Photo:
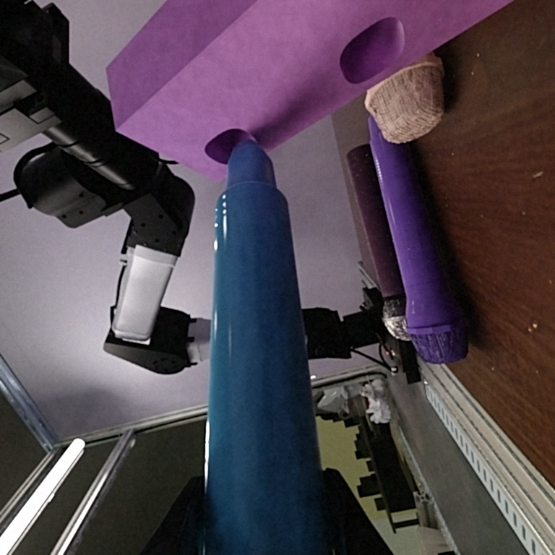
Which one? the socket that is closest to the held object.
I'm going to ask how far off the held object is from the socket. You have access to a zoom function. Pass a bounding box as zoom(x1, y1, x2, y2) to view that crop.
zoom(130, 80, 370, 320)
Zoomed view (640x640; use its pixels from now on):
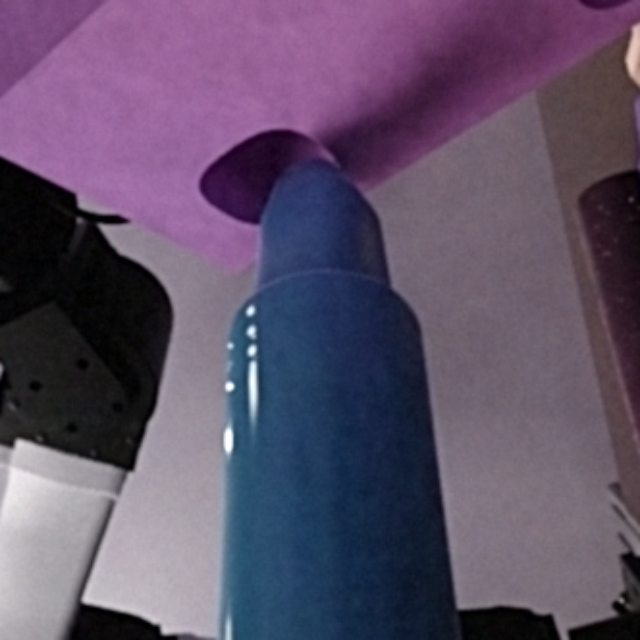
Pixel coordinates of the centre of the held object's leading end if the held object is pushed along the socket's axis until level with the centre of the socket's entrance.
(315, 178)
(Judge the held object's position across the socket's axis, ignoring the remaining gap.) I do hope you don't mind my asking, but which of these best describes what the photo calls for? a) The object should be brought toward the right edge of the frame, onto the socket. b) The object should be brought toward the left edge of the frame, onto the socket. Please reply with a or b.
b
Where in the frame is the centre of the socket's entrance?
(270, 180)
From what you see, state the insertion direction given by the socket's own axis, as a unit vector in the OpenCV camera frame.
[-0.25, -0.95, 0.20]
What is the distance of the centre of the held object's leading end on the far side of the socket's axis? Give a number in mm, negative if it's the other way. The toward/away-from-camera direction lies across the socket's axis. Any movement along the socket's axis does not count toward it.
2.6
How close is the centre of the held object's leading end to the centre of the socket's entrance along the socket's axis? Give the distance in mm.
3.8 mm
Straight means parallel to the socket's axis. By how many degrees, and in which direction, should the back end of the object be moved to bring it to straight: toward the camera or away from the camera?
17°, away from the camera
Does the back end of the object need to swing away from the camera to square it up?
Yes
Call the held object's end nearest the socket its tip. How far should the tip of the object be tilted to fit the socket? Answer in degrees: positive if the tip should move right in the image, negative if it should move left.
-9°
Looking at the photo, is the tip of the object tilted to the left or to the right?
To the right.
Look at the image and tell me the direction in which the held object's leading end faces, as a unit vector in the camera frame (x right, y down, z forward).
[-0.07, -0.88, 0.47]
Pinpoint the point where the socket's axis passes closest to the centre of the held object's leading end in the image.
(274, 198)
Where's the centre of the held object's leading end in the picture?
(320, 195)
